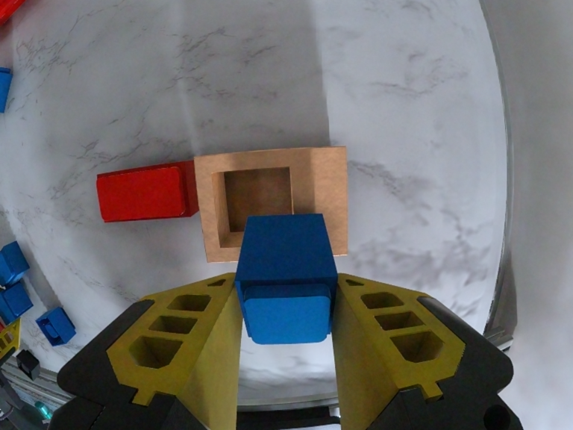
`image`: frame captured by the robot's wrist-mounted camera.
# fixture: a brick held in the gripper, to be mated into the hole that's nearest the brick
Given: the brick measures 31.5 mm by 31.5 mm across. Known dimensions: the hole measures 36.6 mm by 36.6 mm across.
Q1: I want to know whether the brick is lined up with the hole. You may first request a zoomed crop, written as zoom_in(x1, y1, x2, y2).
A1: zoom_in(140, 110, 400, 370)
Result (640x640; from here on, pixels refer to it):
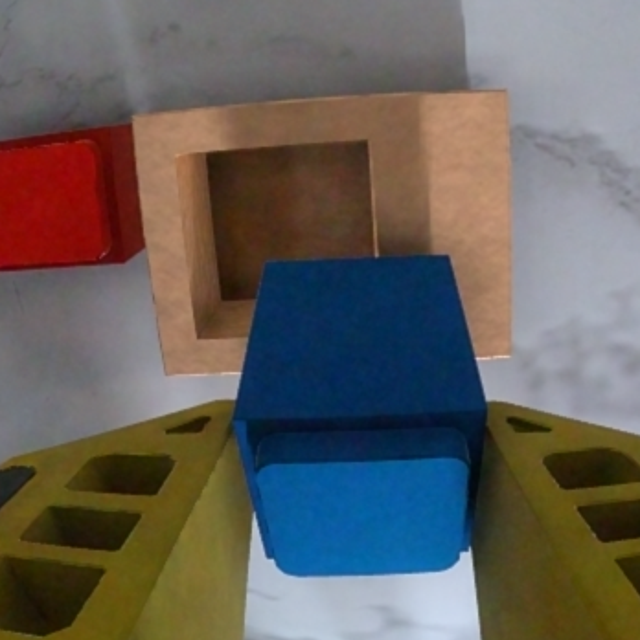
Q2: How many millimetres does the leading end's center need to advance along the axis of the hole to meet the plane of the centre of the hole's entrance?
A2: Hard to tell from nearly end-on: about 1 to 14 mm. A look from the side would settle it.
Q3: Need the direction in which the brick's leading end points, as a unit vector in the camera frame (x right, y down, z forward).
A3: [-0.01, -0.50, 0.86]
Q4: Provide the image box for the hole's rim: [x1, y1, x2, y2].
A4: [174, 139, 382, 340]
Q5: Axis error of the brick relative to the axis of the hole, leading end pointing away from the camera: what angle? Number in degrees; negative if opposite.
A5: -16
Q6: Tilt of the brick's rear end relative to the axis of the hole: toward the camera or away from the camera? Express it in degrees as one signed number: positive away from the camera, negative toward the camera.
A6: 16
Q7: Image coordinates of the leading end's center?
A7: [360, 332]
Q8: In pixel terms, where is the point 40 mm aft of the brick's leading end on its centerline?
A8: [364, 506]
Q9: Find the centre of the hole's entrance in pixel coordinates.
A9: [279, 243]
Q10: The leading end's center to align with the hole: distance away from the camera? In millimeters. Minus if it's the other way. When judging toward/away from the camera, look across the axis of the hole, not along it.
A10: -12.0
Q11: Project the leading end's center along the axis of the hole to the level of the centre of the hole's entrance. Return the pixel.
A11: [359, 319]
